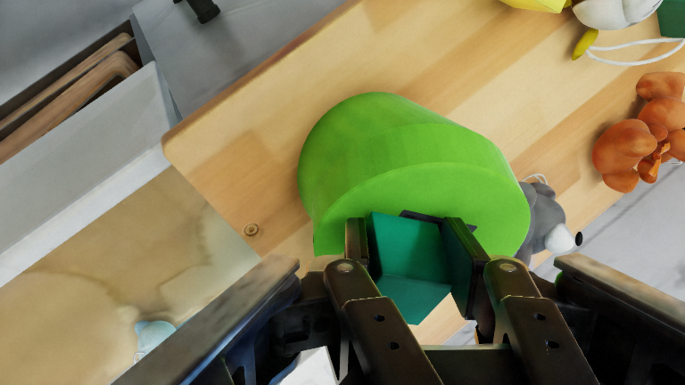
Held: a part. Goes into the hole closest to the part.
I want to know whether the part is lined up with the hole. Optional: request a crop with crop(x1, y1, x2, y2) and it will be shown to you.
crop(220, 65, 540, 385)
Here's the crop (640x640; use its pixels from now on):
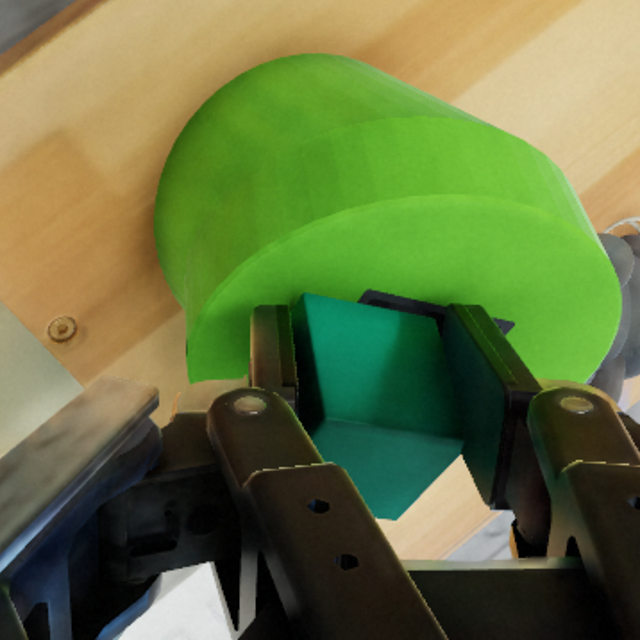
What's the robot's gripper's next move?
Move the part 12.4 mm right and 9.1 mm farther from the camera. Then slide it straight in.
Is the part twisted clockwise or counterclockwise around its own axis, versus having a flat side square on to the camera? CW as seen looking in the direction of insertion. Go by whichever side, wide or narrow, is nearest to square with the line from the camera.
clockwise
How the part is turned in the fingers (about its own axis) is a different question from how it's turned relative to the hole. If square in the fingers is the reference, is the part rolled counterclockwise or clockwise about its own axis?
clockwise
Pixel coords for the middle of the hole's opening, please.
[402, 358]
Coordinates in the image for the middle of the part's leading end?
[338, 349]
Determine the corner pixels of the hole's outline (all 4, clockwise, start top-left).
[371, 297], [502, 327], [428, 409], [307, 387]
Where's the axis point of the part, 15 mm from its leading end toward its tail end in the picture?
[351, 410]
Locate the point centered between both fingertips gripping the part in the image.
[359, 342]
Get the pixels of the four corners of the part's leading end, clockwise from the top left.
[302, 289], [435, 316], [369, 400], [247, 380]
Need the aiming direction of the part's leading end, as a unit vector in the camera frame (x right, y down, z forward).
[-0.08, -0.70, 0.70]
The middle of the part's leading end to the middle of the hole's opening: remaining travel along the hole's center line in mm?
1.6 mm
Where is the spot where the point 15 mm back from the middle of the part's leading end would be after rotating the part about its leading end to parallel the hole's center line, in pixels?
[349, 410]
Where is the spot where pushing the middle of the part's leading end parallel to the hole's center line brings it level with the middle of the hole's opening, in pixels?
[337, 343]
